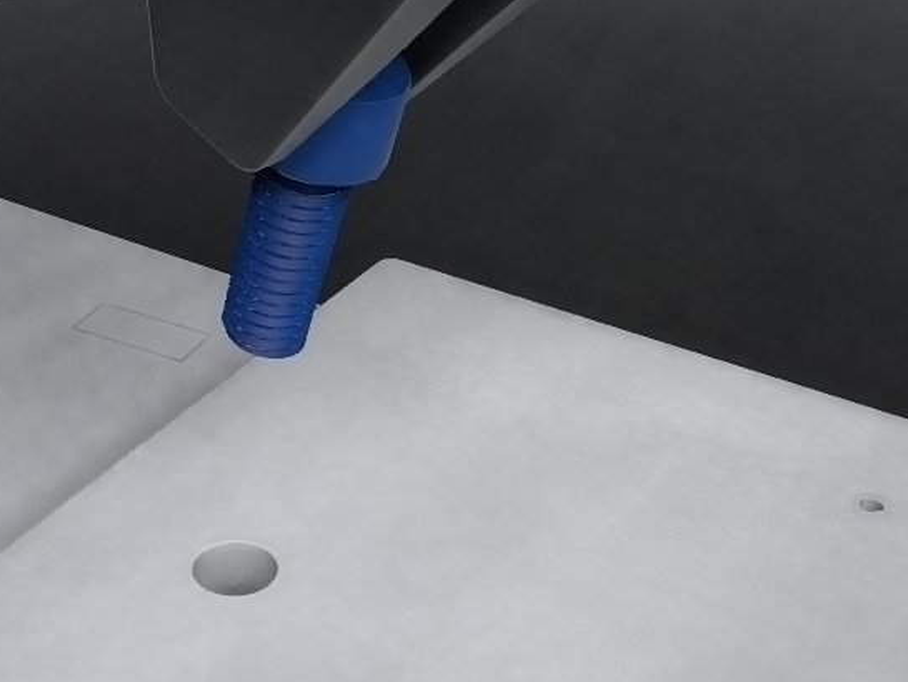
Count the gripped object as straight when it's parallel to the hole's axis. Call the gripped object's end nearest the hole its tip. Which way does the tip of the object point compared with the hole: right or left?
Left

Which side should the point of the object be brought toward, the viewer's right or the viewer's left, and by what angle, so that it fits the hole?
The viewer's right, 11°

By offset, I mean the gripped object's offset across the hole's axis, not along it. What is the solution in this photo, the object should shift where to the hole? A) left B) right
A

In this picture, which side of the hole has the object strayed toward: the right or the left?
It has strayed toward the right.

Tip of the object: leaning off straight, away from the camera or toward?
Away

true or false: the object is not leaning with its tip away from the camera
false
